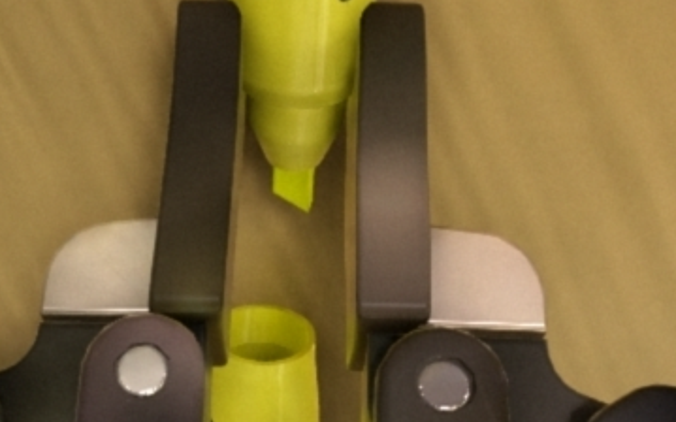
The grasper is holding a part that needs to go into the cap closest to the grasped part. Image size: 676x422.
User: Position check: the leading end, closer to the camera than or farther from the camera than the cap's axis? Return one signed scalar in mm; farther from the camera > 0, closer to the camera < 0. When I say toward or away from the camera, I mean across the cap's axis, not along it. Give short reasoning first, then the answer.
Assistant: Leading end at (299, 204), cap at (262, 333)
Gap along the axis ≈ 22.5 mm
Pushed straight in, it lands at (290, 348)
Its miss has a component of 13.0 px closer to the camera
Scale that way ≈ 4.19 px/mm
Offset = 13.0 / 4.19 = 3.1 mm
Final answer: -3.1

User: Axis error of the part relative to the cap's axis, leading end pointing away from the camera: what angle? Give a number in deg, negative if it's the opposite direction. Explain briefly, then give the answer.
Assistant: If it were straight, the part would be seen about 62° from end-on
It's seen about 51° from end-on
Its back end leans 62 - 51 = 11° closer to the camera, so its leading end points farther from the camera
Final answer: 11

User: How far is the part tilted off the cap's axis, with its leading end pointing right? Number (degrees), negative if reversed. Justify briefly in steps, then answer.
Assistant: Leading end at (299, 204)
20 mm back along its center line: (305, 73)
If it were straight, that would be at (307, 60)
The difference has a component of 1.5 px left
At about 8.3 px/mm, that's 1.5 / 8.3 = 0.2 mm
Its back end leans asin(0.2 / 20) = 1° that way, so its leading end points right
Final answer: 1
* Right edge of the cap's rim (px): (309, 336)
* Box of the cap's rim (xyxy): [216, 308, 309, 361]
